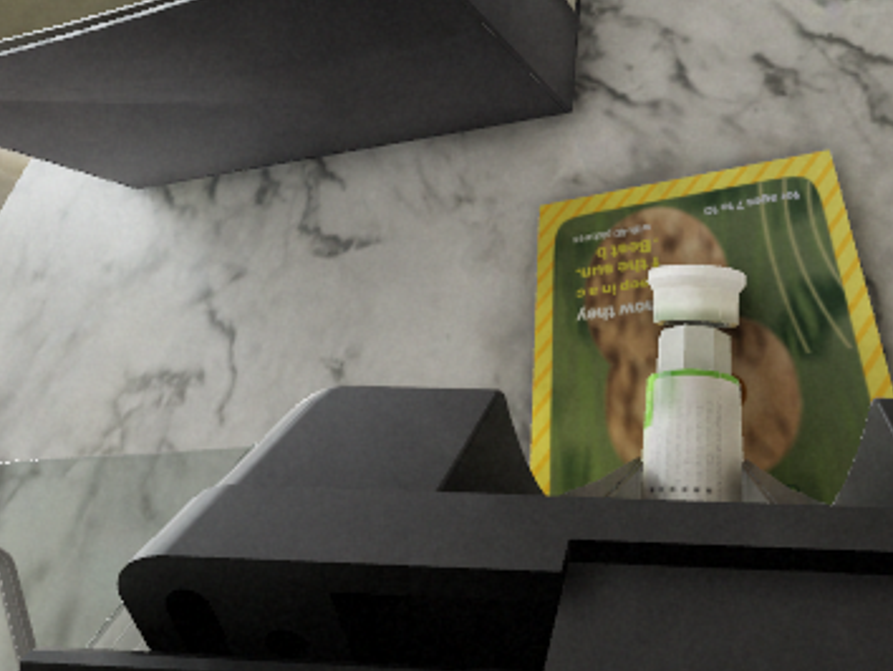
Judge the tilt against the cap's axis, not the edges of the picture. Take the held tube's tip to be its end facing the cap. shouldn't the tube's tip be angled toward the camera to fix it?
yes
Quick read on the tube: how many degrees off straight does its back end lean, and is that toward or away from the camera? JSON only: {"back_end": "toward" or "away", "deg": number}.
{"back_end": "toward", "deg": 16}
